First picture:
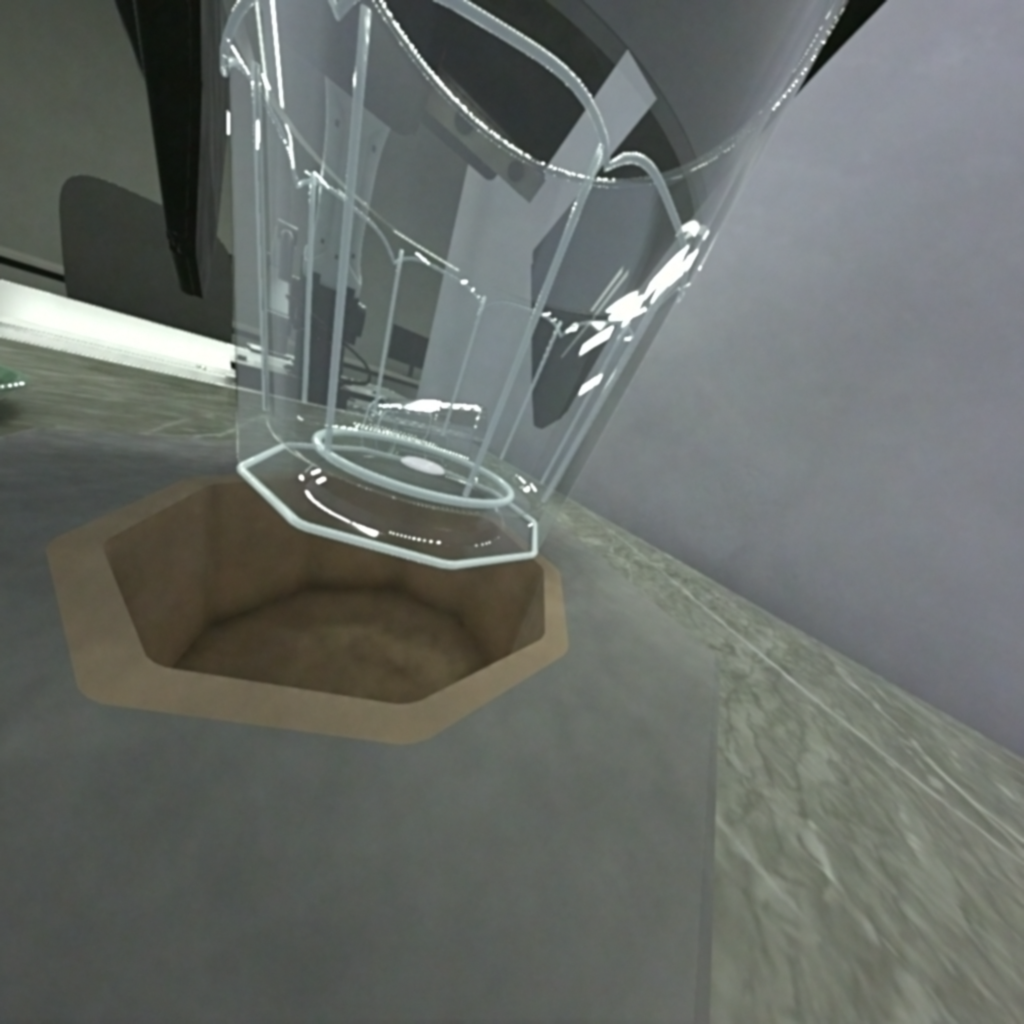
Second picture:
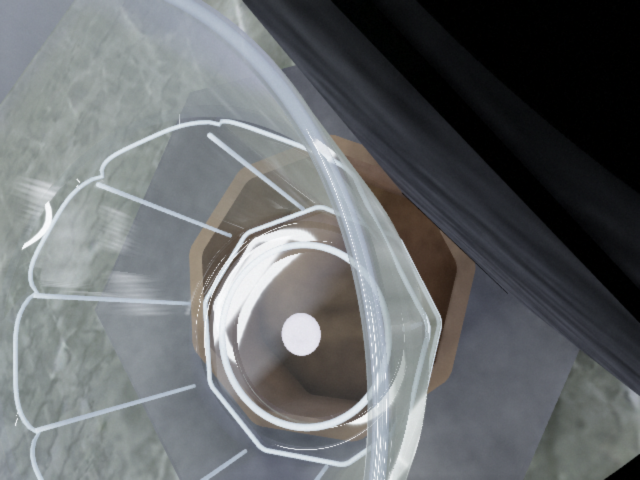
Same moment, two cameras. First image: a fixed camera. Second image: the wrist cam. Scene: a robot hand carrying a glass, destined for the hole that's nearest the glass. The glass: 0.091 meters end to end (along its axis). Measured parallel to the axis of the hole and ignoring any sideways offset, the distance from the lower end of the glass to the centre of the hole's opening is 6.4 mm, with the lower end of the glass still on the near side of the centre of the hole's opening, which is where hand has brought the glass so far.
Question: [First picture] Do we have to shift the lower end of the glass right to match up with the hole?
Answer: no
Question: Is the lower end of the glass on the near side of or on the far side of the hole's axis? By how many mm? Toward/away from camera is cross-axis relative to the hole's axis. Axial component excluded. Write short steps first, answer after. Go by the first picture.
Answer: The first picture: leading end at [414, 497], hole at [384, 542]
The second picture: leading end at [313, 332], hole at [317, 282]
Let g be the gap along the axis, d the offset away from the first picture's camera, and s the offset to the right in the first picture
s ≈ 4.0 mm
In the first picture it looks 11.5 mm out along the axis: 0.88 g + 0.48 d - 0.02 s = 11.5
In the second picture it looks 12.3 mm across the axis (down is positive): 0.8 d + 0.6 s = 12.3
Solving: g = 6.4 mm, d = 12.4 mm
Answer: far side, 12.4 mm
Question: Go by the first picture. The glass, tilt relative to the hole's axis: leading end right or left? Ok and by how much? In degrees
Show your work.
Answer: Leading end at [414, 497]
50 mm back along its center line: [481, 261]
If it were straight, that would be at [472, 254]
The difference has a component of 10.4 px right
At about 5.58 px/mm, that's 10.4 / 5.58 = 1.9 mm
Its back end leans asin(1.9 / 50) = 2° that way, so its leading end points left
Answer: left, 2°
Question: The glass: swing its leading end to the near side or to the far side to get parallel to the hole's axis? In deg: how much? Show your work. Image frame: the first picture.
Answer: Leading end at [414, 497]
50 mm back along its center line: [481, 261]
If it were straight, that would be at [472, 254]
The difference has a component of 2.2 px to the far side
At about 1.81 px/mm, that's 2.2 / 1.81 = 1.2 mm
Its back end leans asin(1.2 / 50) = 1° that way, so its leading end points to the near side
Answer: far side, 1°
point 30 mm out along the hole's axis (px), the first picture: [416, 393]
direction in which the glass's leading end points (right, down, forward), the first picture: [-0.34, 0.90, 0.27]
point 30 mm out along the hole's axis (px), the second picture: [269, 272]
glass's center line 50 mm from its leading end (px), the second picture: [201, 346]
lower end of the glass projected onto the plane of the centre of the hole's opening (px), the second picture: [321, 332]
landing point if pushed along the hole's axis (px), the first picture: [408, 521]
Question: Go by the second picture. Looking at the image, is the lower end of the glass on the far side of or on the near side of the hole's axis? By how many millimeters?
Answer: near side, 2.7 mm
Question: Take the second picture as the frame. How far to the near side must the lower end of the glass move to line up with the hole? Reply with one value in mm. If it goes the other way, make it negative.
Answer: -2.7
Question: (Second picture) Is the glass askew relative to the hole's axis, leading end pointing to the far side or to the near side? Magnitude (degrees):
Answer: near side, 1°
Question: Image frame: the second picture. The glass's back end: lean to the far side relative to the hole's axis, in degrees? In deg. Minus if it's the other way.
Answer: 1
